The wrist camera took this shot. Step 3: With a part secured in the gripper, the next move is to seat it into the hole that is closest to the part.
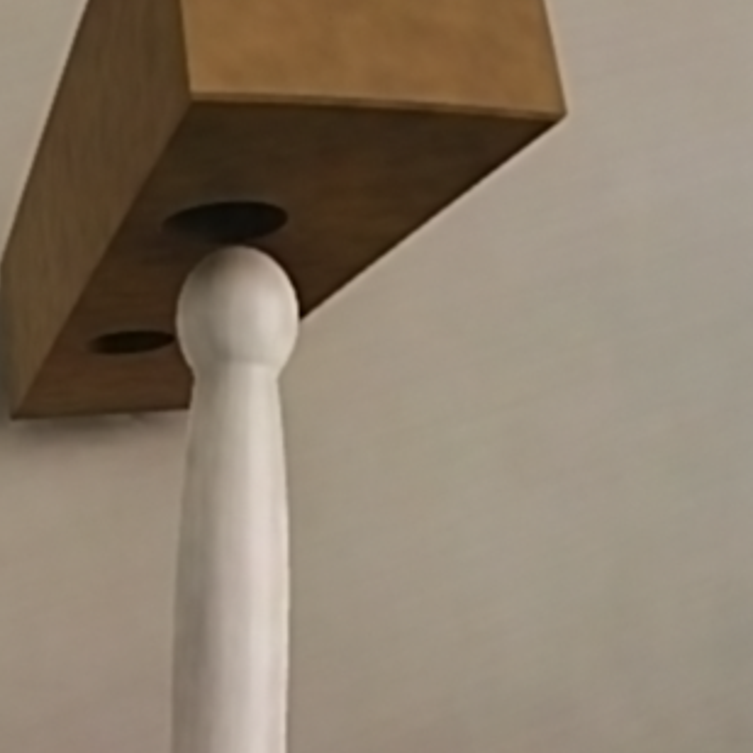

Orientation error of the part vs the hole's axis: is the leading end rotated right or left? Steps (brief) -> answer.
Leading end at (238, 248)
50 mm back along its center line: (228, 644)
If it were straight, that would be at (280, 642)
The difference has a component of 51.4 px left
At about 8.17 px/mm, that's 51.4 / 8.17 = 6.3 mm
Its back end leans asin(6.3 / 50) = 7° that way, so its leading end points right
Answer: Right
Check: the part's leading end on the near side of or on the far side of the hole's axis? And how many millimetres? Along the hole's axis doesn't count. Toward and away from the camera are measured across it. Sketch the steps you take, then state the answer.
Leading end at (238, 248), hole at (223, 223)
Gap along the axis ≈ 1.8 mm
Pushed straight in, it lands at (237, 235)
Its miss has a component of 12.7 px to the far side
Scale that way ≈ 2.48 px/mm
Offset = 12.7 / 2.48 = 5.1 mm
Answer: Far side, 5.1 mm
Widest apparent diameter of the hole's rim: 130 px
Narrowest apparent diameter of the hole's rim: 41 px
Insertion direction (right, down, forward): [-0.10, -0.99, 0.01]
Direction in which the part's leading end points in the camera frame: [0.03, -1.00, 0.02]
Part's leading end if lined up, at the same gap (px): (225, 237)
